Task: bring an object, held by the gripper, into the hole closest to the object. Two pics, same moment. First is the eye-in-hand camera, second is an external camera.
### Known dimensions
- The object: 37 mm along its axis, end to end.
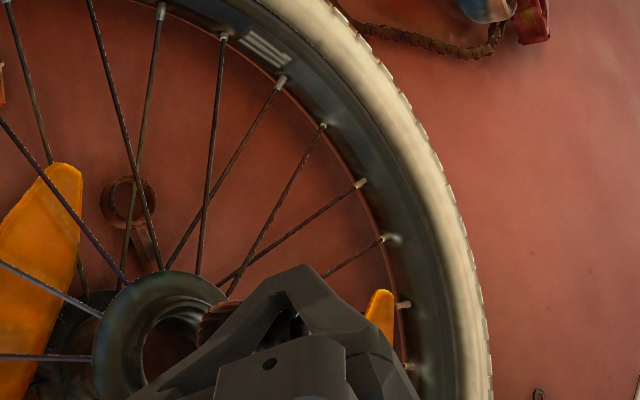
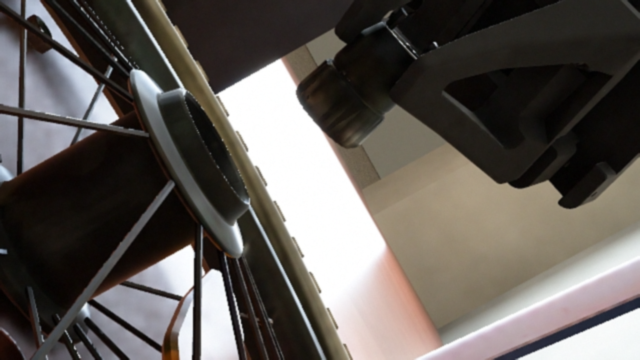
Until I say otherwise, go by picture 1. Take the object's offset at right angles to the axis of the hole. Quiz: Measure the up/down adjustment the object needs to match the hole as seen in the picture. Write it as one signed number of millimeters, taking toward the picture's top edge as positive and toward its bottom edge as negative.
-2.9 mm
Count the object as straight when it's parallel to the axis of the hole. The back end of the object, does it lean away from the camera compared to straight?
Yes
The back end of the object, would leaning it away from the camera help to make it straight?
No
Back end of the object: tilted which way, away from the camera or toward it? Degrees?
Away from the camera, 16°
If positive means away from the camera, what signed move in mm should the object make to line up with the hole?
+7.4 mm
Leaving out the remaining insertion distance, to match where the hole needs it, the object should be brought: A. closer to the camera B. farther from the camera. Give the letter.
B
